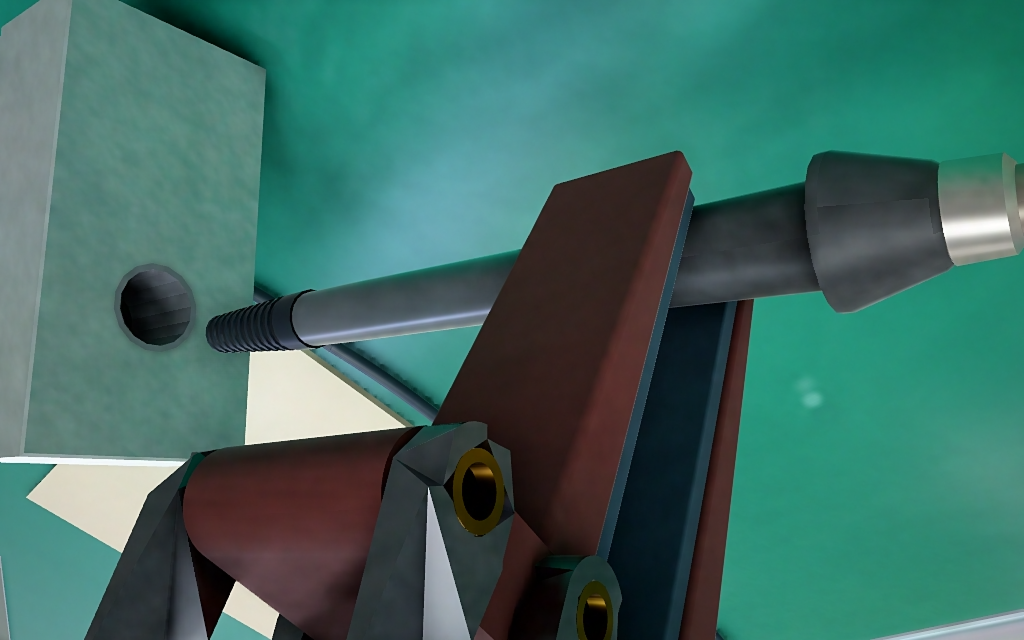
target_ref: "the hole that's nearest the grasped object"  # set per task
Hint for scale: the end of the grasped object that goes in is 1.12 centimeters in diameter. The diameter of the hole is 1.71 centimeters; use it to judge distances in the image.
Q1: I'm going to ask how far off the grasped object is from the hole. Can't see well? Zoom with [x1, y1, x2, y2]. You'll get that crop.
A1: [80, 210, 380, 510]
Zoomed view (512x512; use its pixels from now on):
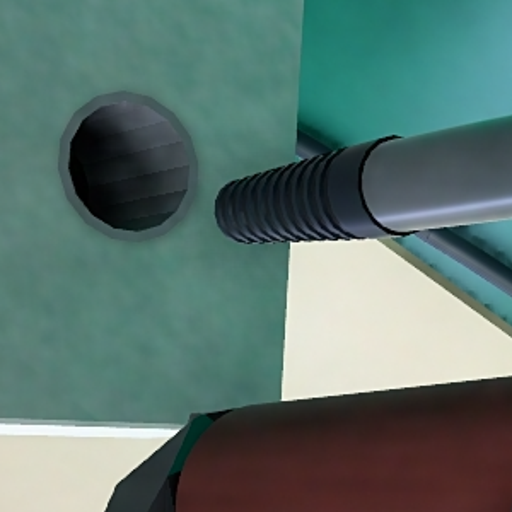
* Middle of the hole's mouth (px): [131, 166]
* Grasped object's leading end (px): [239, 212]
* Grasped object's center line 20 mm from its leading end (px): [338, 195]
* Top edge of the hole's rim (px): [115, 101]
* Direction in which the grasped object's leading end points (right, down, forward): [-0.80, 0.11, 0.59]
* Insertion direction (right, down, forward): [-0.80, 0.12, 0.59]
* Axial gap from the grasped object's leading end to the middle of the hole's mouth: 14.2 mm
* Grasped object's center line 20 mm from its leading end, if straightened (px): [338, 193]

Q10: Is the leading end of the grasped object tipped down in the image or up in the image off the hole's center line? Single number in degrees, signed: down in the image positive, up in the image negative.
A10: -0.6

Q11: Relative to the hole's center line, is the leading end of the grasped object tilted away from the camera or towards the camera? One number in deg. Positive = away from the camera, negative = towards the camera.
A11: 0.4

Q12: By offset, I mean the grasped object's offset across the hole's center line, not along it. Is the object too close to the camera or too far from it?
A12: Too far
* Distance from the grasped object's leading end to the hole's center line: 9.8 mm
